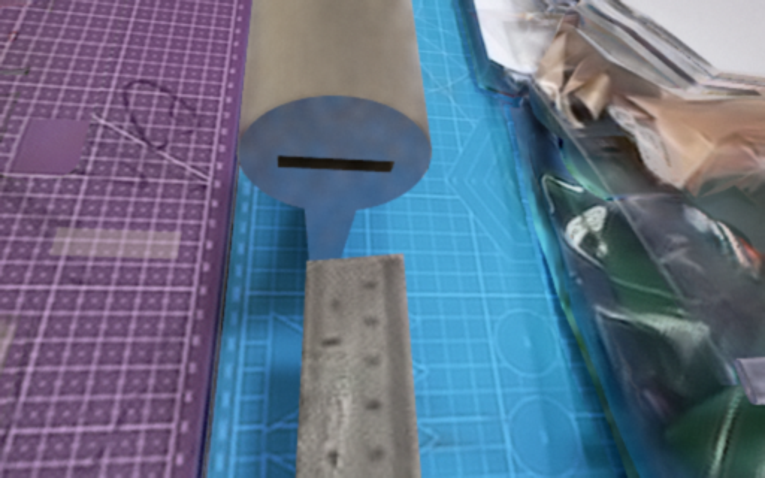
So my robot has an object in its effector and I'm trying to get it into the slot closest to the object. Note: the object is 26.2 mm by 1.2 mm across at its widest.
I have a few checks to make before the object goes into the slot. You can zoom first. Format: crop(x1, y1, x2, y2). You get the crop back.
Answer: crop(70, 18, 530, 478)
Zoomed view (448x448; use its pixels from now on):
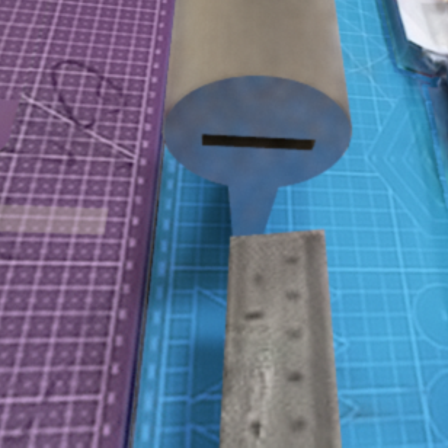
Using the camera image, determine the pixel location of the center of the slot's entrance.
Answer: [259, 142]
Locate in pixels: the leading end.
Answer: [277, 234]
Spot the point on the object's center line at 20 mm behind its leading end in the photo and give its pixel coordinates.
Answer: [278, 302]
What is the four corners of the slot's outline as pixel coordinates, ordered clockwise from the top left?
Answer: [201, 134], [315, 139], [312, 150], [202, 145]
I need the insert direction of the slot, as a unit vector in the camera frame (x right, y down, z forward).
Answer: [-0.06, -0.89, 0.45]
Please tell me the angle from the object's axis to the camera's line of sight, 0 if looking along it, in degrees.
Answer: 60
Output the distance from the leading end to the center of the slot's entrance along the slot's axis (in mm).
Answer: 20.2
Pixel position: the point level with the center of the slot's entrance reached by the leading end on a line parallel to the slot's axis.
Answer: [275, 172]
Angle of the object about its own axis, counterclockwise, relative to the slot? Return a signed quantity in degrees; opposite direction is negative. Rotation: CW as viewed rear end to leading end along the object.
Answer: 14
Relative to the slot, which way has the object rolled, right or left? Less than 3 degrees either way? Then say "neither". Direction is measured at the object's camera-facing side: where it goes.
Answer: Left
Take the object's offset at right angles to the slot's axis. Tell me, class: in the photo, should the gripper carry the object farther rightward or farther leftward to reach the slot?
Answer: It should carry it farther leftward.
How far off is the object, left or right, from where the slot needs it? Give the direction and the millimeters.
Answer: 4.2 mm right
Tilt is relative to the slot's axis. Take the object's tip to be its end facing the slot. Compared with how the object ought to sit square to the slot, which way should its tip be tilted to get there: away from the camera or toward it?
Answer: Toward it
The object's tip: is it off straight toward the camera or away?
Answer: Away, by 5°.
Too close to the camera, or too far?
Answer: Too far.
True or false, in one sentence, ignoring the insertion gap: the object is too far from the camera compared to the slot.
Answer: True, it is too far from the camera.
